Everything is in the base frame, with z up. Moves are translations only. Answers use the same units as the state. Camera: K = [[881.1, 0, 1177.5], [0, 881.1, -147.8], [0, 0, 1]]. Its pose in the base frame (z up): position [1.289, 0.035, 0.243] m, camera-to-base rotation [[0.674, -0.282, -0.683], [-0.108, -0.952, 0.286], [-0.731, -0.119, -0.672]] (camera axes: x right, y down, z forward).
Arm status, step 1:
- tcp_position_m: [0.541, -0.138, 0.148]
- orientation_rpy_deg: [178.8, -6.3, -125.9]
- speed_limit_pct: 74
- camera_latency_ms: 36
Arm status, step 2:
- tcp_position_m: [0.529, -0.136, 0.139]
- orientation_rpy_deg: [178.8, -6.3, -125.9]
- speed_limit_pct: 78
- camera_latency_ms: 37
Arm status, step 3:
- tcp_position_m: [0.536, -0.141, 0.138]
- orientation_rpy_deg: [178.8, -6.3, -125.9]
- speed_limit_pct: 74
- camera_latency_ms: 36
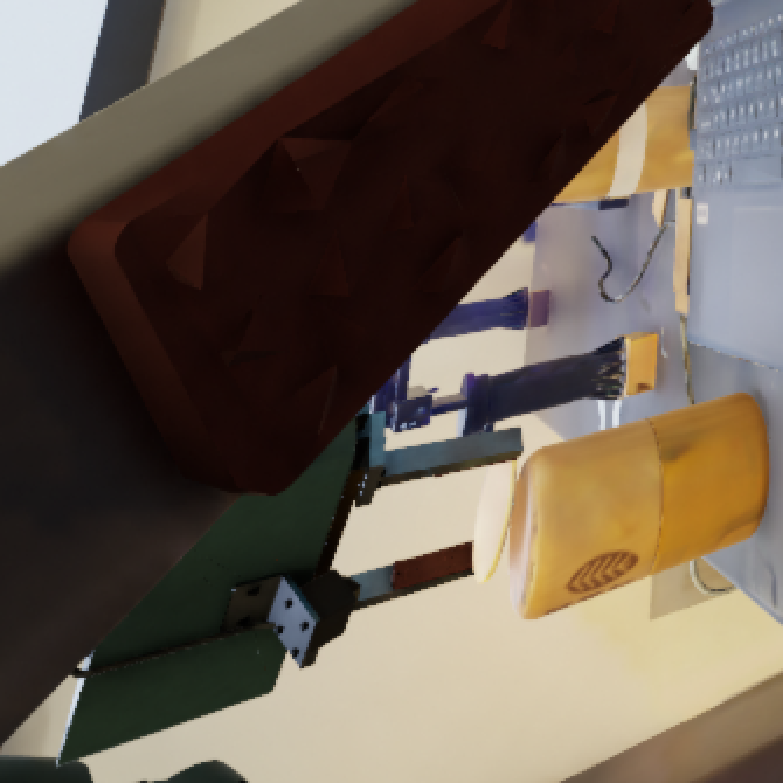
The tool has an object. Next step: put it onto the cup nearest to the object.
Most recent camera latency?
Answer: 36 ms

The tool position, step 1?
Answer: [0.541, -0.138, 0.148]
